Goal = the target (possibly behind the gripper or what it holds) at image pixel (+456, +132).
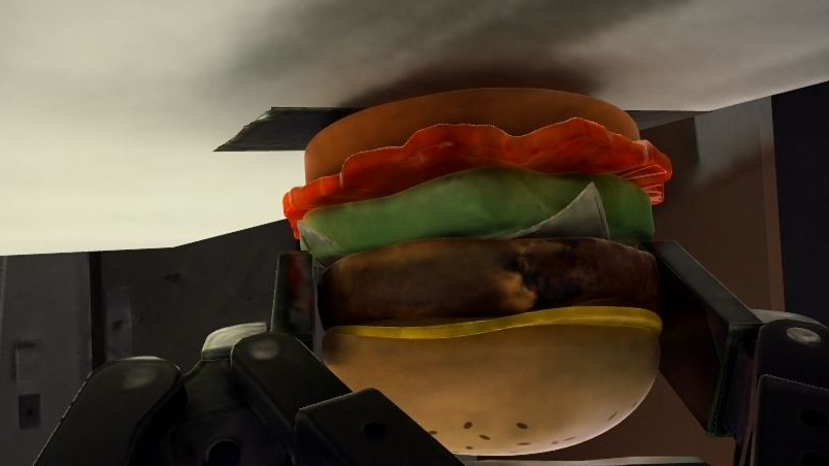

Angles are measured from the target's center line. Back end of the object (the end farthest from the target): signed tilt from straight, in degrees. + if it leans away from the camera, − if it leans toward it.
-8°
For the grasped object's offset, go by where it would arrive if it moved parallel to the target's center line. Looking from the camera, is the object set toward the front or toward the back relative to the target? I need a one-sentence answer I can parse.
It is set toward the front.
